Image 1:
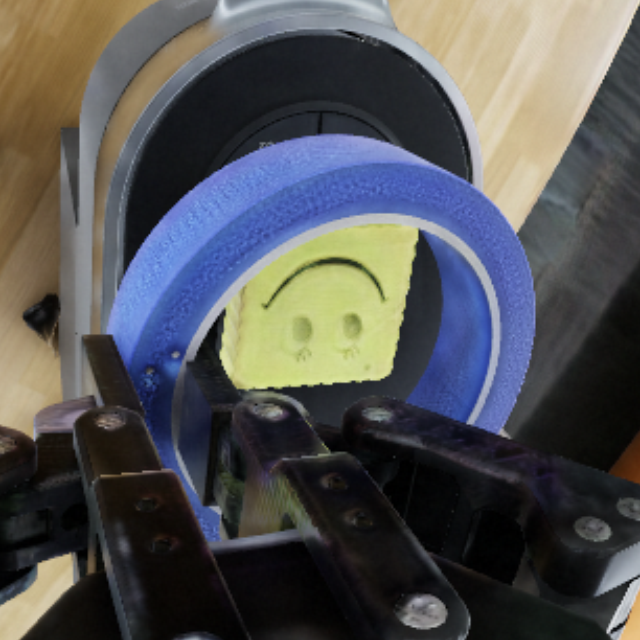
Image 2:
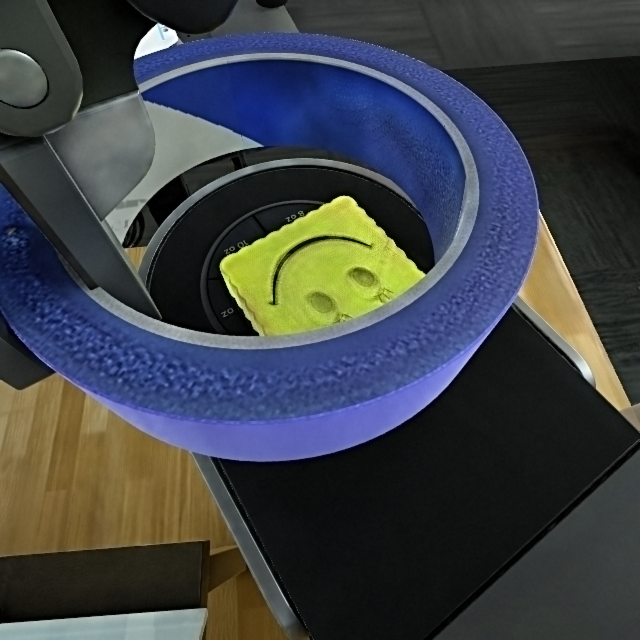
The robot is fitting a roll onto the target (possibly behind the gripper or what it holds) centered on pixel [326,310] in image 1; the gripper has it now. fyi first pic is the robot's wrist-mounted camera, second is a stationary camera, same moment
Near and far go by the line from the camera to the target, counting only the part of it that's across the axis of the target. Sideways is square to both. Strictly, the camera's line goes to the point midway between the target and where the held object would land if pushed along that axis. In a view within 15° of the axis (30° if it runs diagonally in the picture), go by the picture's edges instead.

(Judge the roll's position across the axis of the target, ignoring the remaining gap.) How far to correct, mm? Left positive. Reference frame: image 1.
-8 mm

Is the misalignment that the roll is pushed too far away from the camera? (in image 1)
No

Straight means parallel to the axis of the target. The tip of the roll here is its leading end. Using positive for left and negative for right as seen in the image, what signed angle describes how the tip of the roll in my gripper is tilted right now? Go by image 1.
4°

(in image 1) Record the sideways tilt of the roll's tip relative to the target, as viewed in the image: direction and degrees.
Left, 4°
